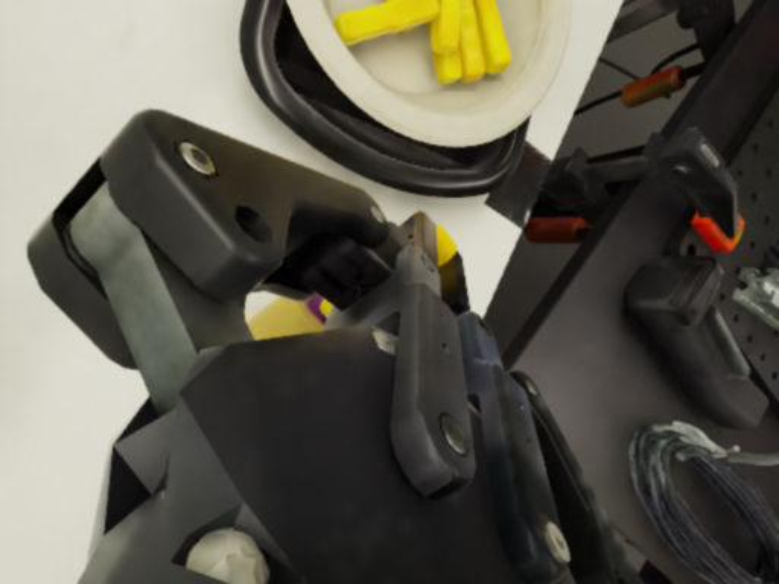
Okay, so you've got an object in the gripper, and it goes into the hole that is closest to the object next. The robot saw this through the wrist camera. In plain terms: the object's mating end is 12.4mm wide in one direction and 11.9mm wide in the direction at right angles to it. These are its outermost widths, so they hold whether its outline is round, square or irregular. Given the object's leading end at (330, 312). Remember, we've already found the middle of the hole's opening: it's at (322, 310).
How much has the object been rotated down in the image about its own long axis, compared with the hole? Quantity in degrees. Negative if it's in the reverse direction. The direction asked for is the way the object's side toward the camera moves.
-8

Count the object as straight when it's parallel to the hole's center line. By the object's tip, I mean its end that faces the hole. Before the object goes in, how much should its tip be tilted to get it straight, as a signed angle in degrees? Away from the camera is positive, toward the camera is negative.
-12°

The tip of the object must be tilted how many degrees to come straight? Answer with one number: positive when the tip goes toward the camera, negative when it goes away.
+12°

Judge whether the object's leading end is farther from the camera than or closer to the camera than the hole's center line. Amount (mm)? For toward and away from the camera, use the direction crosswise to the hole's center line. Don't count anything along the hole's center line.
closer, 5.6 mm

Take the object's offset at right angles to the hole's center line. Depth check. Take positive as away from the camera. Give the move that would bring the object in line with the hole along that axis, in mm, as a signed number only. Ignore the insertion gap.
+5.6

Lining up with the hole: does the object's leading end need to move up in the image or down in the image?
up

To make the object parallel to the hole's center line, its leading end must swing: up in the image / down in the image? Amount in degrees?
down, 4°

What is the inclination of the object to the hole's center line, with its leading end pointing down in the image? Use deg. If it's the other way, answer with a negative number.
-4

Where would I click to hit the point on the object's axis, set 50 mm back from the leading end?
(439, 246)

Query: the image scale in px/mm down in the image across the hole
2.6

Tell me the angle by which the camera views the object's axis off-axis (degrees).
53°

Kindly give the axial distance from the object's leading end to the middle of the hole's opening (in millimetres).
4.9 mm

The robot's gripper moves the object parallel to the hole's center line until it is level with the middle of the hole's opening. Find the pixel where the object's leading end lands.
(321, 319)
